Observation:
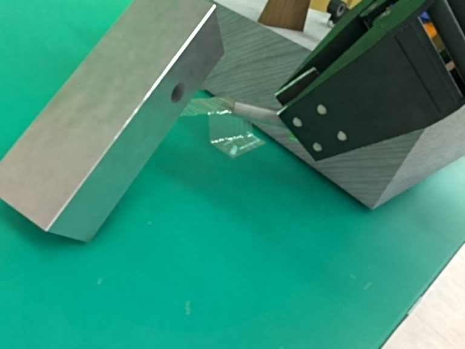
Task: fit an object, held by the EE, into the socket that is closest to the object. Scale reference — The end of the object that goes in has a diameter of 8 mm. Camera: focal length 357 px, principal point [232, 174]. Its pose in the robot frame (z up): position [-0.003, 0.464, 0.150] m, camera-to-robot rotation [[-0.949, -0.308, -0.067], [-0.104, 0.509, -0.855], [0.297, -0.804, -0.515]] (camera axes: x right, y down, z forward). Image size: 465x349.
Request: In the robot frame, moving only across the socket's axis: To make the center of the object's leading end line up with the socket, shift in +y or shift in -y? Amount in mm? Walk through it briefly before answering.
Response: Move down in the image ≈ 5.5 mm, along [0.15, 0.37, -0.92]
Move away from the camera ≈ 0.2 mm, along [-0.35, -0.85, -0.40]
y: 5.5 × 0.37 + 0.2 × -0.85 = 1.9 mm
So: 1.9 mm +y
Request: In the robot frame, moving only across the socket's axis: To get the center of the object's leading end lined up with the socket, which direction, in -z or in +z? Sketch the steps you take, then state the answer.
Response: Move down in the image ≈ 5.5 mm, along [0.15, 0.37, -0.92]
Move away from the camera ≈ 0.2 mm, along [-0.35, -0.85, -0.40]
z: 5.5 × -0.92 + 0.2 × -0.4 = -5.1 mm
So: -z
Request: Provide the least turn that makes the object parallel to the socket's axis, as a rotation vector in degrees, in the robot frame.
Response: [-2, -5, -23]
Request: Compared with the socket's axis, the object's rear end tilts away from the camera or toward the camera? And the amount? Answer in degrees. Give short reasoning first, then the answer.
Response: If it were straight, the object would be seen about 70° from end-on
It's seen about 90° from end-on
Its rear end leans 90 - 70 = 20° away from the camera, so its leading end points toward the camera
So: 20 degrees away
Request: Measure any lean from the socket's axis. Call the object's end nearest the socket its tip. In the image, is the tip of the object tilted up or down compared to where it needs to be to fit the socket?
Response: down
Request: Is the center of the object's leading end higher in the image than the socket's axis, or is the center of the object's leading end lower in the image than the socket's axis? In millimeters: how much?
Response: 5.5 mm higher
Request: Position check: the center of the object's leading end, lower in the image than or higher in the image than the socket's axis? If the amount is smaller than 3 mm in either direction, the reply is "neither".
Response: Higher
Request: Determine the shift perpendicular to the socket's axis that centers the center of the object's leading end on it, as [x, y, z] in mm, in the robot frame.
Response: [0.8, 1.9, -5.1]
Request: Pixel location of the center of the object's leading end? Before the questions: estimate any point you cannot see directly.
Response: [233, 107]
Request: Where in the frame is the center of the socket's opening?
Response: [178, 92]
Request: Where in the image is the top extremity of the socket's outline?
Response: [183, 82]
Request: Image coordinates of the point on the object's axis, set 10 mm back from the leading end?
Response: [255, 112]
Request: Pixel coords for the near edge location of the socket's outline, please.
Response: [172, 90]
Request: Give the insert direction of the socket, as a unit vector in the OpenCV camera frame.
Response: [-0.84, -0.48, 0.26]
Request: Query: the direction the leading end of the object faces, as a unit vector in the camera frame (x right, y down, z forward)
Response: [-0.97, -0.23, -0.03]
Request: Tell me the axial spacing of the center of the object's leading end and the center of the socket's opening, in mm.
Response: 26.8
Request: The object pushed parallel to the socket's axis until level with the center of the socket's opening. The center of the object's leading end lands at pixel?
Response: [183, 81]
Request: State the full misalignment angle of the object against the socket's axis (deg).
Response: 23
